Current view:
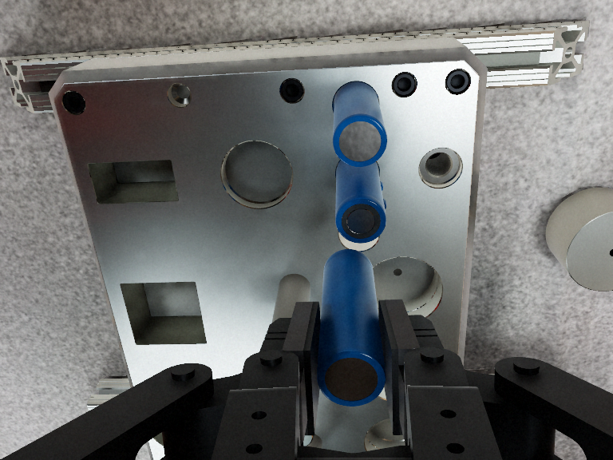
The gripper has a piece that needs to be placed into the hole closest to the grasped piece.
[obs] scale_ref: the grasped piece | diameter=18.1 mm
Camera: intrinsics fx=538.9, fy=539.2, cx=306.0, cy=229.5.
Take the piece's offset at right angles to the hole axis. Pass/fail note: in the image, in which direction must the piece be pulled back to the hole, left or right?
Right

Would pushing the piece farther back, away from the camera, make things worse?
No

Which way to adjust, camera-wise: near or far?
Far.

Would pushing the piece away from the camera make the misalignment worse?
No

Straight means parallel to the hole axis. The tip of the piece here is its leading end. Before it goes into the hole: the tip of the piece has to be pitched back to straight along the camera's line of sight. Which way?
Toward the lens

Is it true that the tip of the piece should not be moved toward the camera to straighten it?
No

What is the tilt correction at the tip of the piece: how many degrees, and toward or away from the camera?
5° toward the camera
